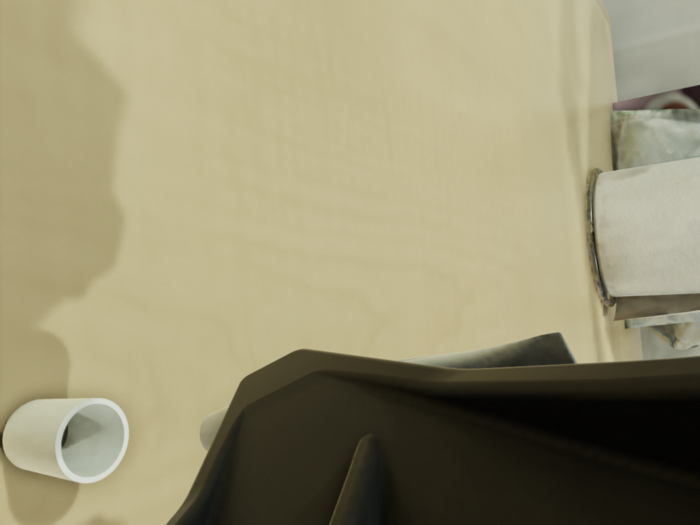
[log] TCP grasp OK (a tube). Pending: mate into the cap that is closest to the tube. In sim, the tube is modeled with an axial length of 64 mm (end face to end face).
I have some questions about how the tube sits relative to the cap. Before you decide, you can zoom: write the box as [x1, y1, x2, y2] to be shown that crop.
[0, 265, 260, 525]
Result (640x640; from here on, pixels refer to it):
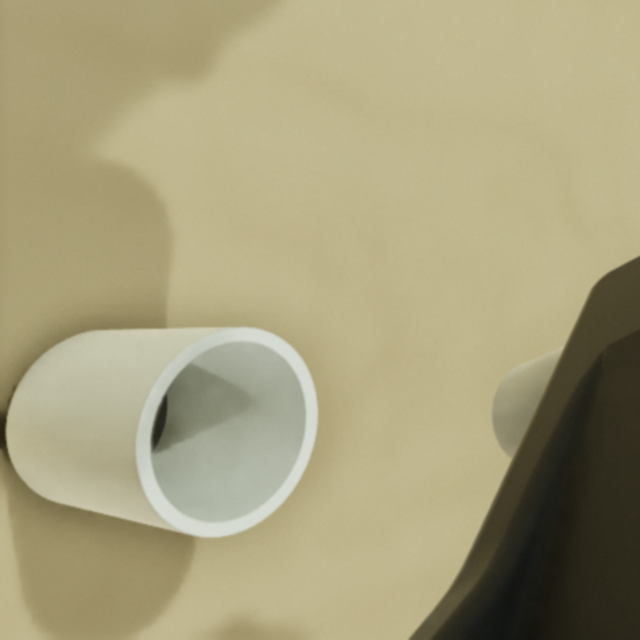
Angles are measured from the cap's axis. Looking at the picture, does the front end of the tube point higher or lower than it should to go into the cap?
lower
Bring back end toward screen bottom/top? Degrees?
Toward screen bottom, 8.2°
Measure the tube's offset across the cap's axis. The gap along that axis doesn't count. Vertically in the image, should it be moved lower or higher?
Lower
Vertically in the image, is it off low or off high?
High
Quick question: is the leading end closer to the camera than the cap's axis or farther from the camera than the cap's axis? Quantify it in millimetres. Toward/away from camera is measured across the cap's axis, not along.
7.0 mm farther
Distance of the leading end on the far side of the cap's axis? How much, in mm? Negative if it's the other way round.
7.0
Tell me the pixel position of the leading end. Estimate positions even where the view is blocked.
(522, 414)
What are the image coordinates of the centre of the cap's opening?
(232, 430)
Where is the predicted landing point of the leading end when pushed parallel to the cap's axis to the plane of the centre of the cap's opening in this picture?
(318, 396)
